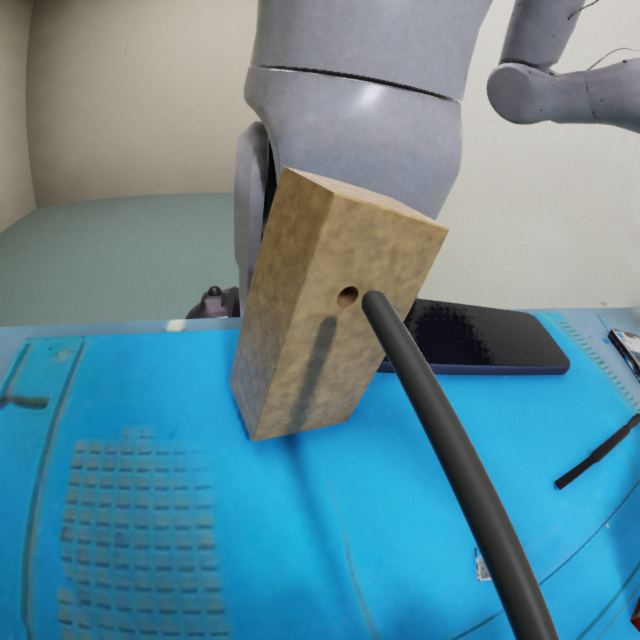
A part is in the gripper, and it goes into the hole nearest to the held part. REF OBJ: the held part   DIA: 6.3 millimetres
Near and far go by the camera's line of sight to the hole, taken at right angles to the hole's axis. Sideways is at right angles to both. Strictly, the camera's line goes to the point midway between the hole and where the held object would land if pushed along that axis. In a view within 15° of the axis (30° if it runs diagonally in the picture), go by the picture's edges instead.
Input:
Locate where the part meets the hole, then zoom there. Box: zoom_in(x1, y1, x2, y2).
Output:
zoom_in(230, 140, 490, 400)
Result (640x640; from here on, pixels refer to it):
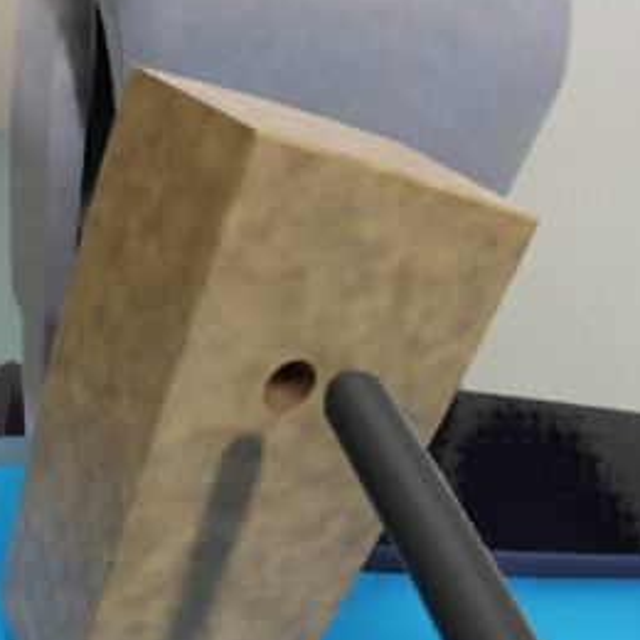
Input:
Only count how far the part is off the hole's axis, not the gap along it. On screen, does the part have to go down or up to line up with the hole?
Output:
Down
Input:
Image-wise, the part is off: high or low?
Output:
High
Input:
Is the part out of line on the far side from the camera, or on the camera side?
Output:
On the camera side, 10 mm.
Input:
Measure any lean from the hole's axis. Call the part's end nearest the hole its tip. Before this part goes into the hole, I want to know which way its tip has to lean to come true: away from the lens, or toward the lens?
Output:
Toward the lens
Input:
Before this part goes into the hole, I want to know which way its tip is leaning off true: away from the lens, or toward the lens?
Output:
Away from the lens
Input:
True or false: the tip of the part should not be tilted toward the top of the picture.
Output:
True
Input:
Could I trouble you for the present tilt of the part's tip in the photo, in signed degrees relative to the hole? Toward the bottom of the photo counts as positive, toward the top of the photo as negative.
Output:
-12°
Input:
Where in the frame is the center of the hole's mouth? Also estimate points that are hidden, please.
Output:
(289, 386)
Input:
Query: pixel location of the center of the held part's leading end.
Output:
(343, 381)
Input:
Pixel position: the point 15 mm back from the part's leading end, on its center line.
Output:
(410, 497)
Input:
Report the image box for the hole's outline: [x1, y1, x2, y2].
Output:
[262, 360, 316, 412]
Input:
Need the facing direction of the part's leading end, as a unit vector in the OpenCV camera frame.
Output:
[-0.27, -0.70, 0.66]
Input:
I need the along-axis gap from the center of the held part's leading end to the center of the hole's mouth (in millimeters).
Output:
13 mm
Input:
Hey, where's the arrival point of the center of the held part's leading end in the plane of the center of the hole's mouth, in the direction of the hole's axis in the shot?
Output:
(273, 314)
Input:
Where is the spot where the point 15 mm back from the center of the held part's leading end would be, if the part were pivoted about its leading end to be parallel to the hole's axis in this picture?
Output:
(442, 477)
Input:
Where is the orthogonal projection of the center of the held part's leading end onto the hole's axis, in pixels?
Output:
(354, 455)
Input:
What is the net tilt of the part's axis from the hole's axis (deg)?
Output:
12°
